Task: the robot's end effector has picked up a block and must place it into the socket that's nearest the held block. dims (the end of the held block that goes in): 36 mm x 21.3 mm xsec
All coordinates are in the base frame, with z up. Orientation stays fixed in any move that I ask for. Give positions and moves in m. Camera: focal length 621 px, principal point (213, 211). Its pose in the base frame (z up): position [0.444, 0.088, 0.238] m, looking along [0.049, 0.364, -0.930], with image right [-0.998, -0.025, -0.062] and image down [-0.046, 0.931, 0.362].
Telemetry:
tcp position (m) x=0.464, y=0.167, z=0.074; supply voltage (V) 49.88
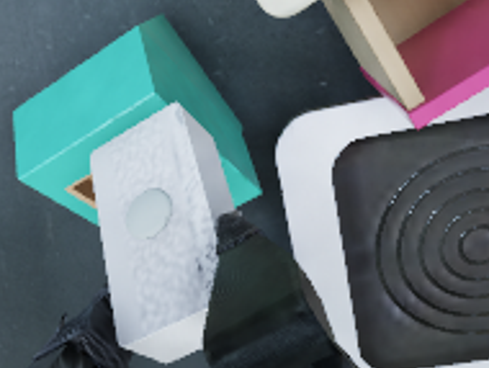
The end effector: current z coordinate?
0.074
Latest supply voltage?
49.88 V
